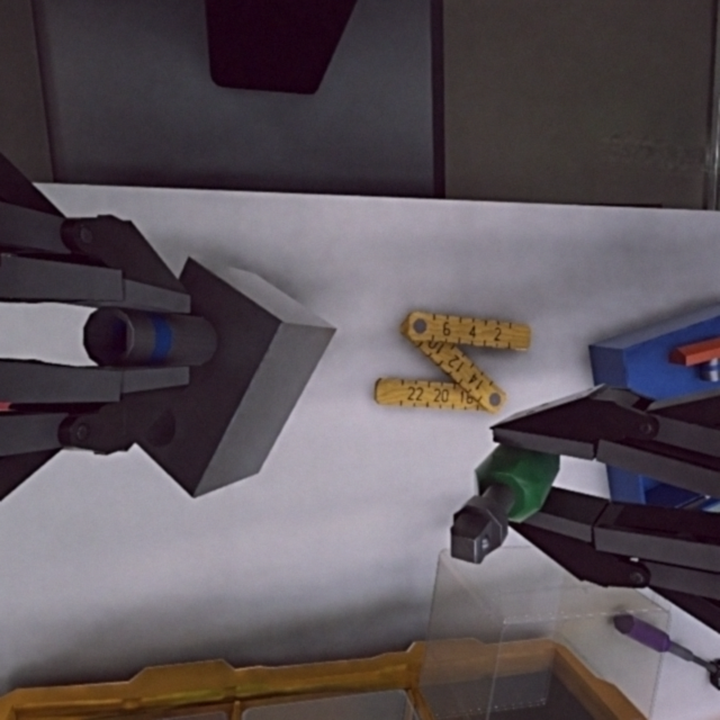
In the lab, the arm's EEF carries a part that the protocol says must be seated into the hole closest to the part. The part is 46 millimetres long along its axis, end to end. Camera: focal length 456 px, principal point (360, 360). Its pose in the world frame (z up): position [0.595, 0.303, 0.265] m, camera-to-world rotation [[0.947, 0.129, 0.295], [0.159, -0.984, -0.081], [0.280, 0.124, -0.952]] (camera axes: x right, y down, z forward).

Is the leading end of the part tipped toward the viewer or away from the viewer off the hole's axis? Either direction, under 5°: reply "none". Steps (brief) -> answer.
If it were straight, the part would be seen about 43° from end-on
It's seen about 34° from end-on
Its tail end leans 43 - 34 = 9° toward the viewer, so its leading end points away from the viewer
Answer: away

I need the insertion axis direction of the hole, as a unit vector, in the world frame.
[0.65, 0.00, -0.76]

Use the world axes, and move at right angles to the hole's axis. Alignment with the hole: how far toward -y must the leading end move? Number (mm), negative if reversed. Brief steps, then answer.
Move toward the bottom of the picture ≈ 0.1 mm, along [0.10, -0.99, 0.09]
Move away from the viewer ≈ 2.5 mm, along [-0.75, -0.13, -0.64]
y: 0.1 × -0.99 + 2.5 × -0.13 = -0.4 mm
Answer: 0.4

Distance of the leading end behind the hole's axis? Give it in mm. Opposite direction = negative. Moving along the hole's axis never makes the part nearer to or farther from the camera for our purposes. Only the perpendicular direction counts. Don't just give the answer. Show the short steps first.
Leading end at (196, 341), hole at (197, 341)
Gap along the axis ≈ 3.2 mm
Pushed straight in, it lands at (202, 341)
Its miss has a component of 4.7 px toward the viewer
Scale that way ≈ 1.87 px/mm
Offset = 4.7 / 1.87 = 2.5 mm
Answer: -2.5

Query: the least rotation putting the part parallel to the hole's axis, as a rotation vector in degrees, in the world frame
[1, -9, 1]

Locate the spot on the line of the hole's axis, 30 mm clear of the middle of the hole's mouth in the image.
(135, 338)

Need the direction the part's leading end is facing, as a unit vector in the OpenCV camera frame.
[0.25, -0.01, 0.97]

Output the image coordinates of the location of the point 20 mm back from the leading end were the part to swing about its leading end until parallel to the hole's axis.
(156, 339)
